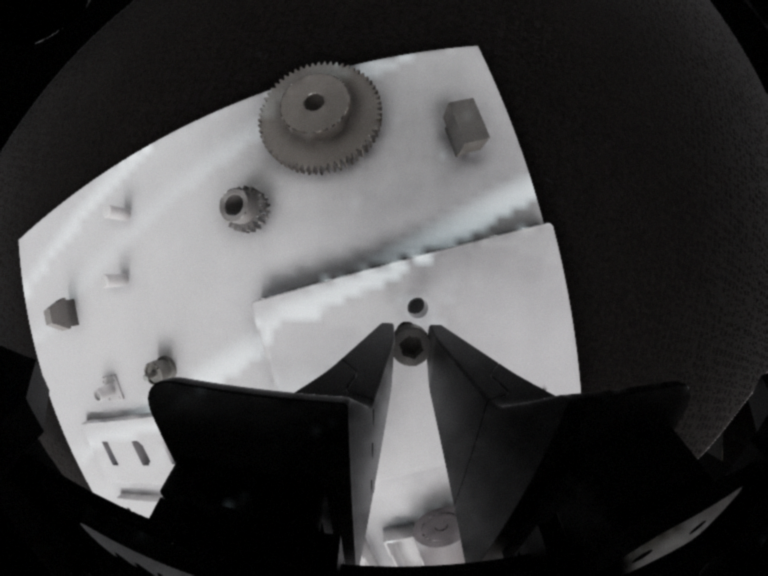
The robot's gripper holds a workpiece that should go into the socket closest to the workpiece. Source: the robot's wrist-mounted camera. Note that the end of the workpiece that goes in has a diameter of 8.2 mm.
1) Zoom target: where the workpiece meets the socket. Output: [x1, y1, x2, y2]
[340, 290, 440, 390]
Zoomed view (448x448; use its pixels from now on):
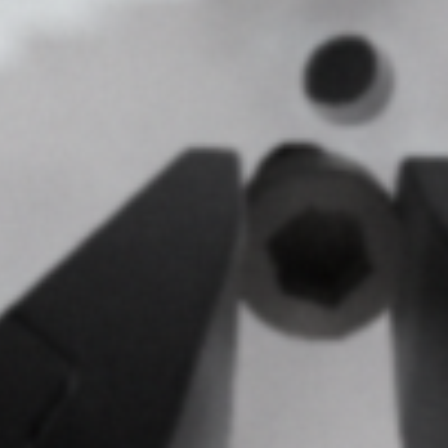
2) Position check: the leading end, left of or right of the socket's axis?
Left
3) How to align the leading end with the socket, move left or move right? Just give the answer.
Right
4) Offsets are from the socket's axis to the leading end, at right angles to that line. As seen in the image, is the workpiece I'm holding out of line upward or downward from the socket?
downward
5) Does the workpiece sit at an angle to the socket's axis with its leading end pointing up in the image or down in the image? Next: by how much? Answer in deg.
1° down
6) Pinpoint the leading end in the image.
x=297, y=186
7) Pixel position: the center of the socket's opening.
x=349, y=79
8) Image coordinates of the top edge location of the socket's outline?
x=349, y=34
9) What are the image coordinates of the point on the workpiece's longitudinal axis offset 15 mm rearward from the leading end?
x=308, y=219
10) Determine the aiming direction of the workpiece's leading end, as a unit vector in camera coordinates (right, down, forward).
[0.01, -0.04, 1.00]
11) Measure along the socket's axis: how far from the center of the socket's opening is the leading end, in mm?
Hard to tell when looking along the axis: probably 9 to 25 mm. A look from the side would settle it.
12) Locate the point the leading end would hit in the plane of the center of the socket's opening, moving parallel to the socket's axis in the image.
x=286, y=158
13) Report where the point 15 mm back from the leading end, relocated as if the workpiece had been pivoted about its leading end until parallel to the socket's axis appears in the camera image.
x=310, y=221
